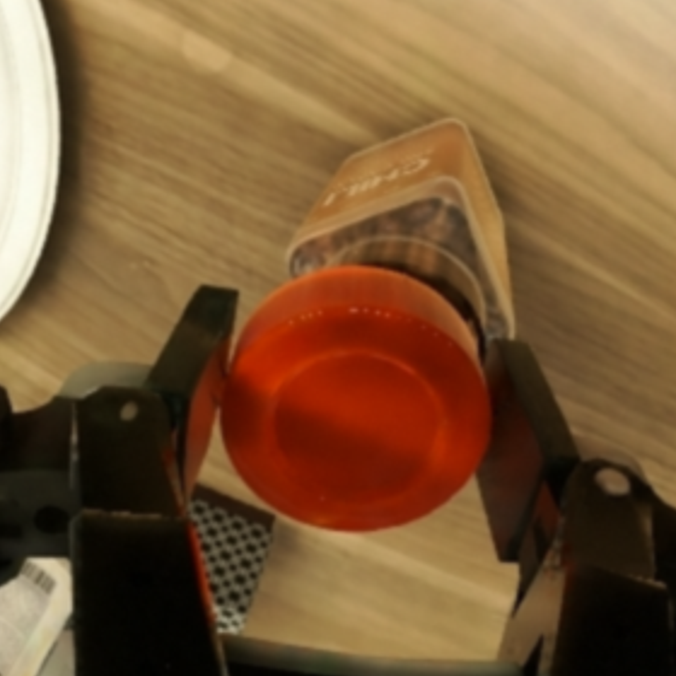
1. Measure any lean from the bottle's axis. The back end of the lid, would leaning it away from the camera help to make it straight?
Yes

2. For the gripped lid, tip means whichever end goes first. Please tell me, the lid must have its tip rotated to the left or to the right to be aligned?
To the right.

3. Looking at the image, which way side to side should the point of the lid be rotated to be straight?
Right

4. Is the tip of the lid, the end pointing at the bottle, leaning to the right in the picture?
No

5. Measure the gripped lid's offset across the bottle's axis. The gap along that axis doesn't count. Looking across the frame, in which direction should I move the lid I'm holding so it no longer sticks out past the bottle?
To the right.
